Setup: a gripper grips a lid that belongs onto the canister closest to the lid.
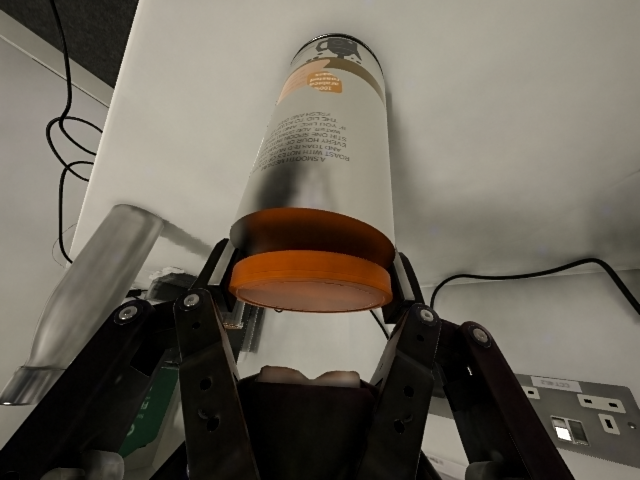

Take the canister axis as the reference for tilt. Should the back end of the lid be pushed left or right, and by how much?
Left, 4.1°
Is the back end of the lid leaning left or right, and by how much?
Right, 4.1°
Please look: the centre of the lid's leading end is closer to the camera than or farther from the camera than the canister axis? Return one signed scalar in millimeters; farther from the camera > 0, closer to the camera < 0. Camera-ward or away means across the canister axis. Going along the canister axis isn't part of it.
16.1
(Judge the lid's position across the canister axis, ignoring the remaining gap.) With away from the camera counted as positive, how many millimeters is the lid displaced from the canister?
16.1 mm
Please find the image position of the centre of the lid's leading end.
(311, 281)
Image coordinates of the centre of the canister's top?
(311, 255)
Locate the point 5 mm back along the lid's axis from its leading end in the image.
(311, 291)
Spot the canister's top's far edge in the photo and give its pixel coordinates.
(309, 279)
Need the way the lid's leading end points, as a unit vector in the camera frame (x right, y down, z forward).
[0.04, -0.89, 0.46]
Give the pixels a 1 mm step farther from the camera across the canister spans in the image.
0.9
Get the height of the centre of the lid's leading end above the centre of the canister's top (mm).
7.0
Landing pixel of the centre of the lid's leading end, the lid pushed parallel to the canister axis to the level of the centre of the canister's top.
(313, 268)
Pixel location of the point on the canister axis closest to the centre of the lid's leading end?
(309, 270)
